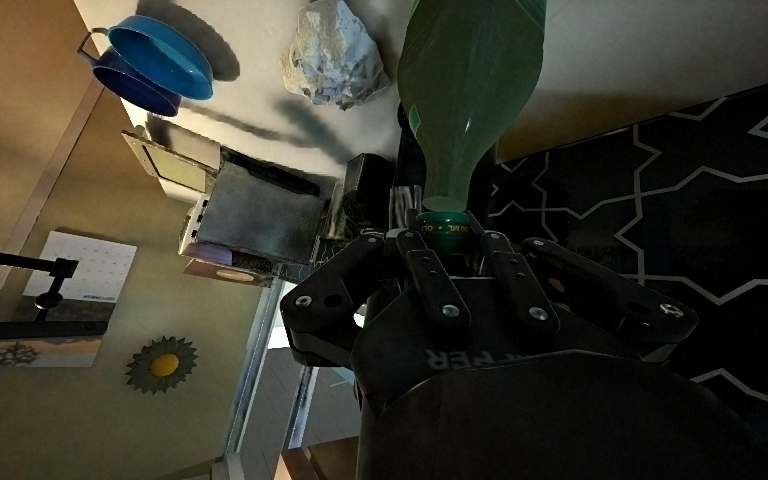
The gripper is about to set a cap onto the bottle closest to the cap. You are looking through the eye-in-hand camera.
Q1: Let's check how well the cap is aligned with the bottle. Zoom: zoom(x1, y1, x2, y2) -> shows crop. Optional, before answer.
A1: zoom(380, 180, 480, 280)
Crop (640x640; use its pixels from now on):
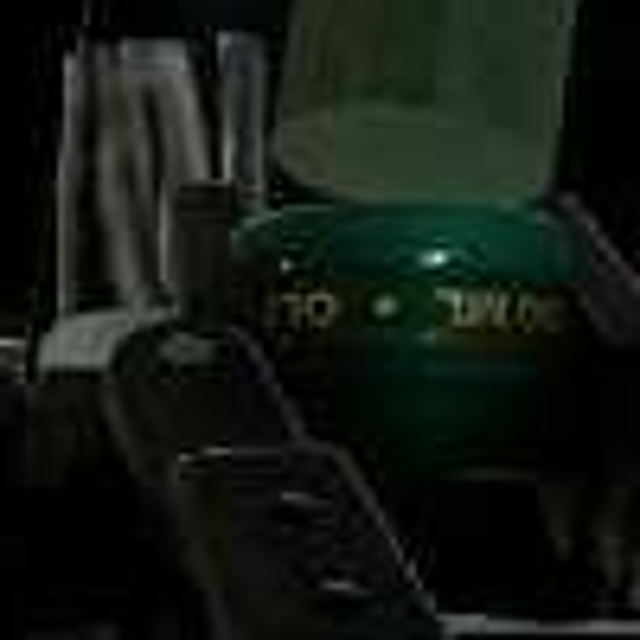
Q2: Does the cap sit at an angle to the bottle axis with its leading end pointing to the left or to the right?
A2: Left
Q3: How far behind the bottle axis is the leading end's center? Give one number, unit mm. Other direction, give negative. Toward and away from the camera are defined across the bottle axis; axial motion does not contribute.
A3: +6.9
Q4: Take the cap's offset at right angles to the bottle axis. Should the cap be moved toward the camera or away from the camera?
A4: toward the camera
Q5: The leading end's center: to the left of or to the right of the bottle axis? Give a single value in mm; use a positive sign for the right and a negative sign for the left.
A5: -0.3
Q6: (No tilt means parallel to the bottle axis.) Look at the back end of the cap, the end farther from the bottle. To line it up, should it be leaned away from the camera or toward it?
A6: Toward it
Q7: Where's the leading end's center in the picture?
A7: (394, 228)
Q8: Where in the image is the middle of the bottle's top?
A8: (407, 163)
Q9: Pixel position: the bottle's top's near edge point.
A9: (416, 106)
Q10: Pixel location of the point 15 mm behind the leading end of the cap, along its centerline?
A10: (393, 387)
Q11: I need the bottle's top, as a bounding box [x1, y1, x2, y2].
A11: [267, 104, 552, 213]
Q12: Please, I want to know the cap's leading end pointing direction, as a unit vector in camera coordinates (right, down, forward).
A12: [0.02, -1.00, 0.07]
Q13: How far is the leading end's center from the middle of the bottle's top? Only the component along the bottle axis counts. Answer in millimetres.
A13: 3.9 mm
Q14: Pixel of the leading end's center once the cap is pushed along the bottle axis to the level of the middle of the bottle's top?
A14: (400, 189)
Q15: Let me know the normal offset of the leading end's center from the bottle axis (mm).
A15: 6.9
